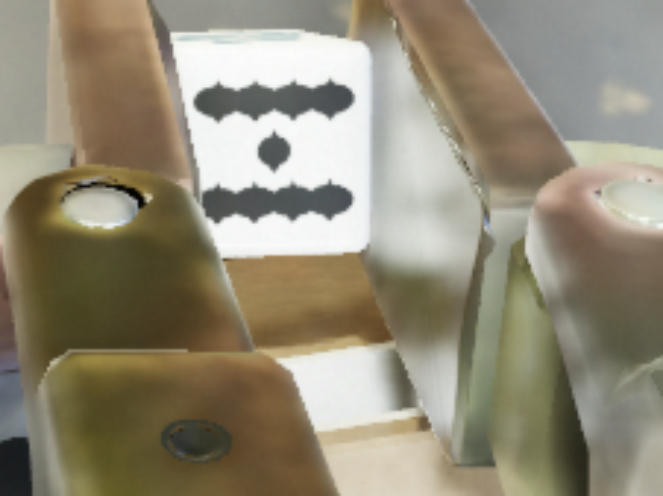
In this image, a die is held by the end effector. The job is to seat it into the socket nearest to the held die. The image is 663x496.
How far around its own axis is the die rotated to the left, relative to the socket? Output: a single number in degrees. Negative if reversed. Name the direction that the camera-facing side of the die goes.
-9
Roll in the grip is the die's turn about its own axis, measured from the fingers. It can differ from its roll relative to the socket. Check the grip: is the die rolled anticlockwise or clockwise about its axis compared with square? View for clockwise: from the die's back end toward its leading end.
Anticlockwise
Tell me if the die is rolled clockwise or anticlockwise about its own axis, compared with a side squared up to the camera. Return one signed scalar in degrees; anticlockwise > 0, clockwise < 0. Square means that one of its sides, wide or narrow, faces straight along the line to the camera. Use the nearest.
+17
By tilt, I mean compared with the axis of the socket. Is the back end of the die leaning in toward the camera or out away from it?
away
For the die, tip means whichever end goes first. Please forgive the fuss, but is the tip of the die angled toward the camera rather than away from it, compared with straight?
Yes
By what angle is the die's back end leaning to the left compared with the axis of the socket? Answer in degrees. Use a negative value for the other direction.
-8
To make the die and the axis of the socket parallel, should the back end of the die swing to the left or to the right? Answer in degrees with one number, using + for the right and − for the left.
-8
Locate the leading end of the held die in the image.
(240, 241)
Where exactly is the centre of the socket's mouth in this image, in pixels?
(319, 389)
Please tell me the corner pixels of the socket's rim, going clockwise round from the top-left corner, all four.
(190, 379), (407, 346), (463, 401), (220, 438)
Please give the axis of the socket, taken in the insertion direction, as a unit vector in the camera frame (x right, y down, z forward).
[0.16, 0.99, 0.03]
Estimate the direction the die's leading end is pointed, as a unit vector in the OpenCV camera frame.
[0.01, 1.00, 0.02]
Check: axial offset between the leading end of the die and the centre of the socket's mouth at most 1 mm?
No
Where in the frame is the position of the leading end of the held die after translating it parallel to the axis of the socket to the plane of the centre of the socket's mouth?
(265, 397)
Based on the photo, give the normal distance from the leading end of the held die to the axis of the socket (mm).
4.2
